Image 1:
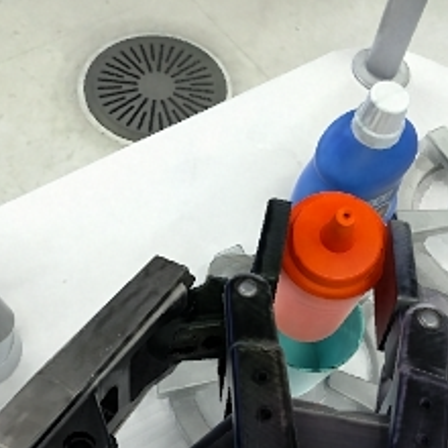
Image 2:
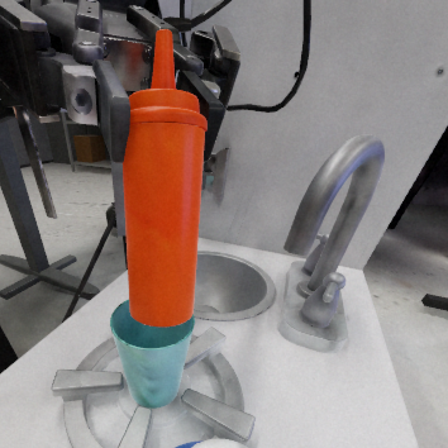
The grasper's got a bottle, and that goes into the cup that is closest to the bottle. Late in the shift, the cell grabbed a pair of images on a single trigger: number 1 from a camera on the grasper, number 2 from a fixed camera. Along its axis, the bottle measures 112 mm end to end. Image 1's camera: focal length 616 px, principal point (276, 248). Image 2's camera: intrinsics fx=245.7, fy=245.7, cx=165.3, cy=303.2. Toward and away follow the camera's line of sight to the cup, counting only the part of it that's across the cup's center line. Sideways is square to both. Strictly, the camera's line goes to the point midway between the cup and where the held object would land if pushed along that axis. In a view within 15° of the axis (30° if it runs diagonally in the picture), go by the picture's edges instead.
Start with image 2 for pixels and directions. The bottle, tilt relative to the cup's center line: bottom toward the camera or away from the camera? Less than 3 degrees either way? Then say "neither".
toward
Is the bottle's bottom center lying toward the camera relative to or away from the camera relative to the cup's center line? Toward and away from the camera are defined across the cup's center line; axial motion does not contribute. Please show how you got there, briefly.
Image 2: bottom at (161, 311), cup at (152, 318)
Image 1: bottom at (306, 302), cup at (311, 319)
Let g be the gap along the axis, d the offset away from image 2's camera, and s the offset to the right in image 2
s ≈ 5.1 mm
In image 2 it looks 3.6 mm out along the axis: 0.75 g + 0.66 d - 0.02 s = 3.6
In image 1 it looks 5.4 mm out along the axis: 0.41 g - 0.91 d - 0.02 s = 5.4
Solving: g = 7.3 mm, d = -2.7 mm
=> toward
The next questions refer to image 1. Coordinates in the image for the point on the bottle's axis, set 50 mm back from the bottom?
(320, 273)
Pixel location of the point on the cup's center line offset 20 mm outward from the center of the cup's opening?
(320, 302)
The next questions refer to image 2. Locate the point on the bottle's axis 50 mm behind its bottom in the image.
(162, 216)
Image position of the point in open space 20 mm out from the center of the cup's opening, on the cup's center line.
(152, 289)
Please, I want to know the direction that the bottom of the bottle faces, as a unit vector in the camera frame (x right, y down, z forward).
[-0.01, 0.90, 0.44]
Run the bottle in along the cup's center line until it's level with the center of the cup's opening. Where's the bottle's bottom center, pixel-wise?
(161, 321)
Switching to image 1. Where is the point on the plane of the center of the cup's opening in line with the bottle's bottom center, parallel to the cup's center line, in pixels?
(303, 309)
